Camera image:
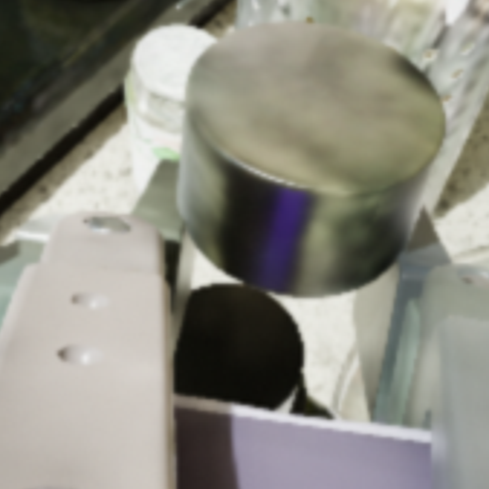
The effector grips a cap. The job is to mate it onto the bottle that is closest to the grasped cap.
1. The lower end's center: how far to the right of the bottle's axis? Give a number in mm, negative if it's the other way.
5
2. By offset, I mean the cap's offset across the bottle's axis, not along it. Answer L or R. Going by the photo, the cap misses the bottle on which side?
R
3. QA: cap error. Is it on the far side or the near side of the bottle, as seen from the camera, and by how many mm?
Far side, 4 mm
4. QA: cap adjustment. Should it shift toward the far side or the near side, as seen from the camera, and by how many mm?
Near side, 4 mm
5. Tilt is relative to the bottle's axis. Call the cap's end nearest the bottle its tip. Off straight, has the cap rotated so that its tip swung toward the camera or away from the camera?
Toward the camera
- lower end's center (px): (294,211)
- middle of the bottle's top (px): (228,349)
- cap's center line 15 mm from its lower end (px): (312,123)
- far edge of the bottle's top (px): (242,281)
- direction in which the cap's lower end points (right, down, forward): [-0.15, 0.68, 0.72]
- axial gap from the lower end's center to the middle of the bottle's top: 37 mm
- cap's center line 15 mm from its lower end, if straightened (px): (310,142)
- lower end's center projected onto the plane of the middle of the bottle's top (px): (266,330)
